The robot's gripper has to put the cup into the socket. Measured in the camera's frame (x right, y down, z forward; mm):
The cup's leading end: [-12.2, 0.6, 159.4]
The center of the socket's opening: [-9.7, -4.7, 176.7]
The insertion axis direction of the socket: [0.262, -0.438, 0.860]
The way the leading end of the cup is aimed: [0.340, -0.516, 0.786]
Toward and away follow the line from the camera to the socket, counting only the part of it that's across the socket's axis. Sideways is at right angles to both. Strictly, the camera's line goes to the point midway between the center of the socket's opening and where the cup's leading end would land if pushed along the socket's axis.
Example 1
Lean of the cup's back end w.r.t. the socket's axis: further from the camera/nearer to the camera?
further
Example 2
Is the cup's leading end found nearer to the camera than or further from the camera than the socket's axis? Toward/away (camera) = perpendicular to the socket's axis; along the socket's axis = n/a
nearer
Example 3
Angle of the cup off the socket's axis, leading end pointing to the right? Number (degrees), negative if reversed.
1
